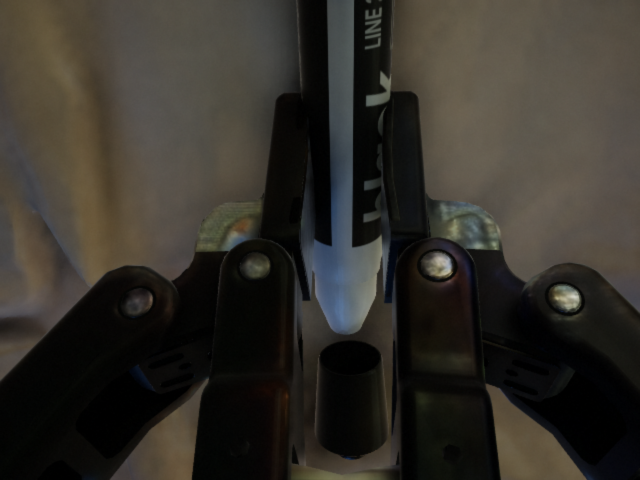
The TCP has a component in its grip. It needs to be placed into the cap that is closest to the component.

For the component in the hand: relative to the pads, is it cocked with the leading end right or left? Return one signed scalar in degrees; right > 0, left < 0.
0
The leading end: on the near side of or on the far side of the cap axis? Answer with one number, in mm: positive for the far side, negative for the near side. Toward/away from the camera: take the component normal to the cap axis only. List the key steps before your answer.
Leading end at [345, 323], cap at [350, 357]
Gap along the axis ≈ 8.0 mm
Pushed straight in, it lands at [346, 351]
Its miss has a component of 6.4 px to the far side
Scale that way ≈ 2.28 px/mm
Offset = 6.4 / 2.28 = 2.8 mm
So: 2.8
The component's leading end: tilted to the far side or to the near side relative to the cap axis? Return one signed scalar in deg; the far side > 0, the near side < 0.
10
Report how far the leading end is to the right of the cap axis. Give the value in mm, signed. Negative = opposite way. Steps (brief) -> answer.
Leading end at [345, 323], cap at [350, 357]
Gap along the axis ≈ 8.0 mm
Pushed straight in, it lands at [346, 351]
Its miss has a component of 3.8 px left
Scale that way ≈ 4.02 px/mm
Offset = 3.8 / 4.02 = 0.9 mm
So: -0.9
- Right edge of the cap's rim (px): [380, 356]
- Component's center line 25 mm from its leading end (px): [345, 239]
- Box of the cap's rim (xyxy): [320, 341, 379, 374]
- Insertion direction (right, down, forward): [0.04, 0.91, 0.40]
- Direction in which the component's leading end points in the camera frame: [0.02, 0.83, 0.56]
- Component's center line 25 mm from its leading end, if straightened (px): [343, 230]
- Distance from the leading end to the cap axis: 2.9 mm
